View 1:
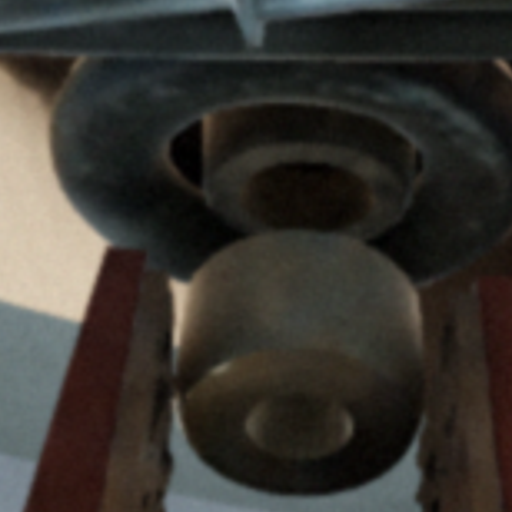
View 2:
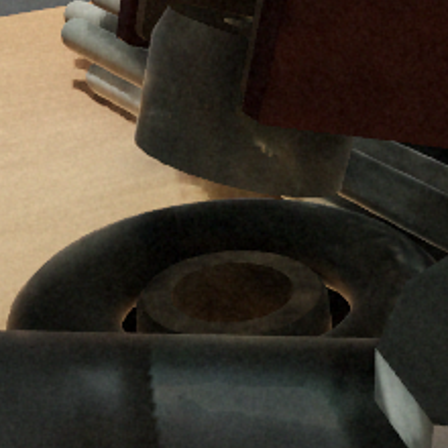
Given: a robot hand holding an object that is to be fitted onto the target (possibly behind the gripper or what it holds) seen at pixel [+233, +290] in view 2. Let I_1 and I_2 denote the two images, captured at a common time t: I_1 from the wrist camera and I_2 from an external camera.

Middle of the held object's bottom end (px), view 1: (301, 318)
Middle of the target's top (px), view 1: (307, 199)
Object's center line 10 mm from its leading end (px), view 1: (299, 394)
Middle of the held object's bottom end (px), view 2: (240, 161)
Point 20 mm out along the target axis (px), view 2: (218, 124)
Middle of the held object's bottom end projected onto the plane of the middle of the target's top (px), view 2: (250, 284)
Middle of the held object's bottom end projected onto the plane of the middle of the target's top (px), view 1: (306, 187)

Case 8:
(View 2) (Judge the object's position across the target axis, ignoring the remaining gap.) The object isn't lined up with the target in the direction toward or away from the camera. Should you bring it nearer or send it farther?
Nearer

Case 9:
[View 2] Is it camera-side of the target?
No.

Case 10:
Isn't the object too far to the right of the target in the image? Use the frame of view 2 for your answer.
Yes

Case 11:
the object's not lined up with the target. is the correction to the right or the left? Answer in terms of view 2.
to the left

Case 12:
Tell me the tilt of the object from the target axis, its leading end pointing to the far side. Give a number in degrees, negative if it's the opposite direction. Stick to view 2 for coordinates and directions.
-8

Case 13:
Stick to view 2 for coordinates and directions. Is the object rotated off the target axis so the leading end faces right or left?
Left

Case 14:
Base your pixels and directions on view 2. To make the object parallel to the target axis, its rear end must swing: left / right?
Left

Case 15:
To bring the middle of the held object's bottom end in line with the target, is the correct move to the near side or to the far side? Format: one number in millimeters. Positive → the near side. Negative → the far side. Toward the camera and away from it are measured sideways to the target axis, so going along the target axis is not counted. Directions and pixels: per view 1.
-2
